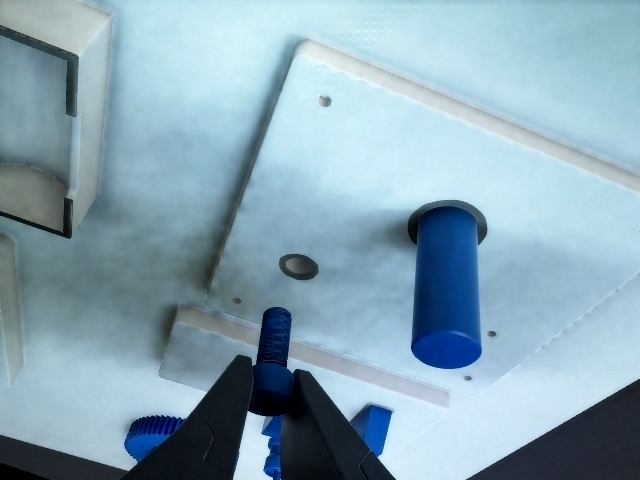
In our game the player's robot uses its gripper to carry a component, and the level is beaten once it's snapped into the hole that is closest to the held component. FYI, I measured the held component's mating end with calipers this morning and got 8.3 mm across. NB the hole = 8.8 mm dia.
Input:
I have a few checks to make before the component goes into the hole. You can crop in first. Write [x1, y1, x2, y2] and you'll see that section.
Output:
[170, 190, 430, 450]
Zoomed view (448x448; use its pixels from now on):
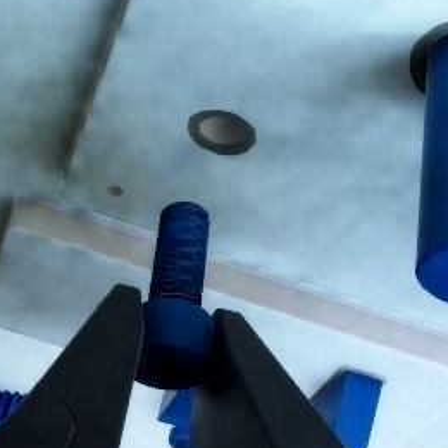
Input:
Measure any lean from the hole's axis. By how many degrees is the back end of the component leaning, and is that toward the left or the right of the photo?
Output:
5°, toward the right.
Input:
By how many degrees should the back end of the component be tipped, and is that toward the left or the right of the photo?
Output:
5°, toward the left.
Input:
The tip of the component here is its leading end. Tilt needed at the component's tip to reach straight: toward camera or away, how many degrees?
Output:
Toward, 5°
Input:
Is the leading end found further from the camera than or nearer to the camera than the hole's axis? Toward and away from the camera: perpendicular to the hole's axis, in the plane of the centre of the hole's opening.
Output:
nearer
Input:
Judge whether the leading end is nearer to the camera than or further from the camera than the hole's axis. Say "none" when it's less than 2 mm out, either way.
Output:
nearer
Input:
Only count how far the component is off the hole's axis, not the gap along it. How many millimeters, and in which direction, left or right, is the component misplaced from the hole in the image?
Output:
2.7 mm, left
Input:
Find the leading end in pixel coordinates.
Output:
(185, 217)
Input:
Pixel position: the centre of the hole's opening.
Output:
(221, 133)
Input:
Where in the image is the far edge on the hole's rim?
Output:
(218, 147)
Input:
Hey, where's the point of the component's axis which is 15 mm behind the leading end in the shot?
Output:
(175, 293)
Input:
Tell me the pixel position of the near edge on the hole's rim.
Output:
(225, 118)
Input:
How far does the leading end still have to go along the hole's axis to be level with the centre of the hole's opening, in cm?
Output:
2.26 cm
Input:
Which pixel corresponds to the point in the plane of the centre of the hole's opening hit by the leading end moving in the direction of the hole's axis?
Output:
(210, 116)
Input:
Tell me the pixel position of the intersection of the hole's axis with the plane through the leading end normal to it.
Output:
(197, 234)
